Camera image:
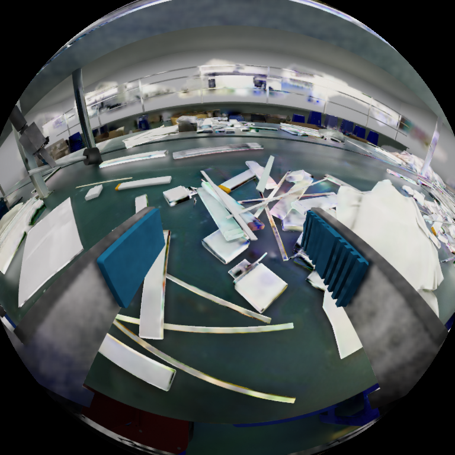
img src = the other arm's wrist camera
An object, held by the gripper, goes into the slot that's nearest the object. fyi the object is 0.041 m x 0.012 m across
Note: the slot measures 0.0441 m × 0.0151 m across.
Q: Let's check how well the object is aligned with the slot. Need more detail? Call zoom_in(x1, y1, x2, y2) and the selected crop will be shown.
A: zoom_in(10, 110, 110, 210)
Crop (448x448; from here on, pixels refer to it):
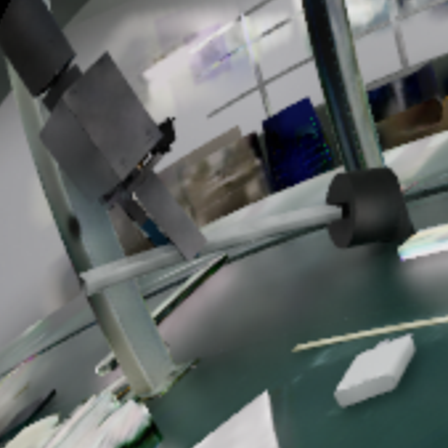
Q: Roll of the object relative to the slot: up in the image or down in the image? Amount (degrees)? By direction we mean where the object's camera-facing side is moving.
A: Unclear from this view: probably between 5° up and 23° down. I'd look again from closer, or from another side.
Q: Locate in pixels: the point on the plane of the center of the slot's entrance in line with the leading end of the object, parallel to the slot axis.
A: [338, 210]
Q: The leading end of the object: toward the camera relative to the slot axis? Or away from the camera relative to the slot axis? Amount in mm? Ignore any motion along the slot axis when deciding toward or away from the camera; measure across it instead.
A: Unclear from this view: somewhere between 17.0 mm toward and 8.0 mm away. A closer look or another angle would help.
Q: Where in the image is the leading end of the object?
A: [331, 212]
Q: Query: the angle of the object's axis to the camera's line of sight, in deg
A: 62°
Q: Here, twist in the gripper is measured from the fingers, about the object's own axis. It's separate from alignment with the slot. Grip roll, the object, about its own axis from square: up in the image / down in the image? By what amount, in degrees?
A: Hard to tell from this view: probably between 3° down and 31° down. A closer look or another angle would help.
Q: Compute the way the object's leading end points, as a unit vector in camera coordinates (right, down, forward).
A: [0.26, -0.42, 0.87]
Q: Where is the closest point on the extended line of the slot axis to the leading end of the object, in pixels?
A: [332, 212]
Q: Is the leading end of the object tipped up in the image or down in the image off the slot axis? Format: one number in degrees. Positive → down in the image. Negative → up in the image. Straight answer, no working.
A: -1
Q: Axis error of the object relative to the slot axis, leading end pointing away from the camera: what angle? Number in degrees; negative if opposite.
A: 3
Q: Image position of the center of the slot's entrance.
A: [339, 211]
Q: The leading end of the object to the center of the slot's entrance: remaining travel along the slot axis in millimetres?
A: Unclear at this size: about 0 to 54 mm. A closer look would settle it.
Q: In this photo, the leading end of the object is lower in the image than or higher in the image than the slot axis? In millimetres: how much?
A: Can't tell exactly from this view: probably between 6.0 mm higher and 5.0 mm lower. I'd look again from closer, or from another side.
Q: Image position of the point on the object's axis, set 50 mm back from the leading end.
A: [286, 222]
